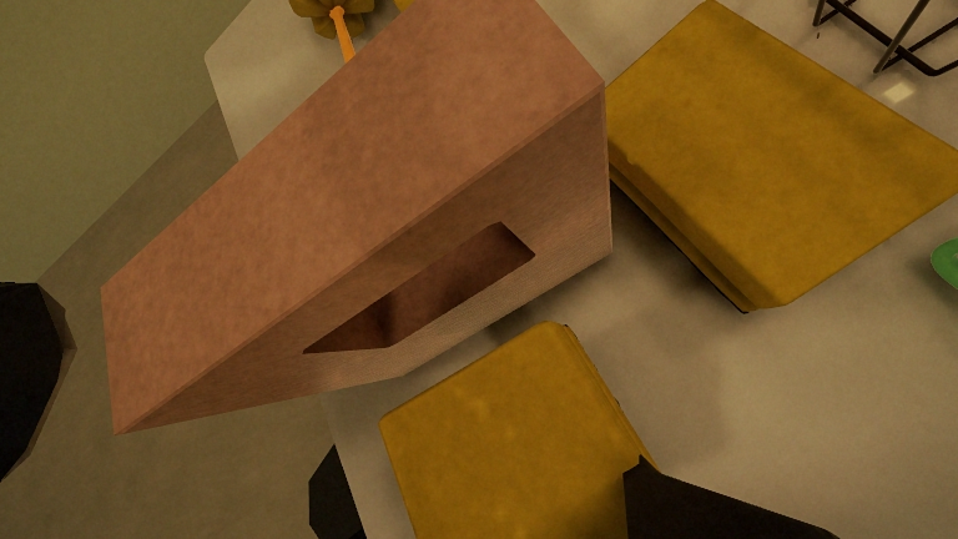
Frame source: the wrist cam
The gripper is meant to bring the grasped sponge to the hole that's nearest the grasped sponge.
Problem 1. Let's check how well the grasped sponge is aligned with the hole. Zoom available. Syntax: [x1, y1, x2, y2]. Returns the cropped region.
[190, 29, 700, 539]
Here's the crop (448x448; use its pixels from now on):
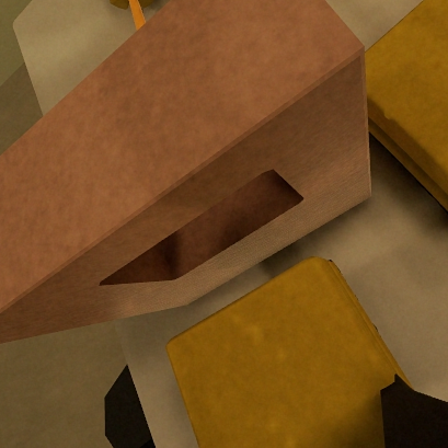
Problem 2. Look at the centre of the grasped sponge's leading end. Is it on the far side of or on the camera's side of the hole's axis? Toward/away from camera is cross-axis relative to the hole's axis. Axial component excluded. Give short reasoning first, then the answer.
Leading end at (255, 297), hole at (211, 238)
Gap along the axis ≈ 22.1 mm
Pushed straight in, it lands at (231, 247)
Its miss has a component of 17.3 px away from the camera
Scale that way ≈ 0.75 px/mm
Offset = 17.3 / 0.75 = 23.1 mm
Answer: Far side
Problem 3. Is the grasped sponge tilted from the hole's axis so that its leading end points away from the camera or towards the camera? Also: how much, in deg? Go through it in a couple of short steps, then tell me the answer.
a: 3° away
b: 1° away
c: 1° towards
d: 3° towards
If it were straight, the grasped sponge would be seen about 85° from end-on
It's seen about 82° from end-on
Its rear end leans 85 - 82 = 3° towards the camera, so its leading end points away from the camera
Answer: a
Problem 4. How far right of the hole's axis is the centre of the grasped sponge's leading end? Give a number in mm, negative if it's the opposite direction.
+5.3
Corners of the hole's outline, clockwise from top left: (93, 286), (271, 166), (305, 199), (176, 280)
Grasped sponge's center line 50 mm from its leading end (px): (322, 437)
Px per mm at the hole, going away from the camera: 0.9
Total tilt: 3°
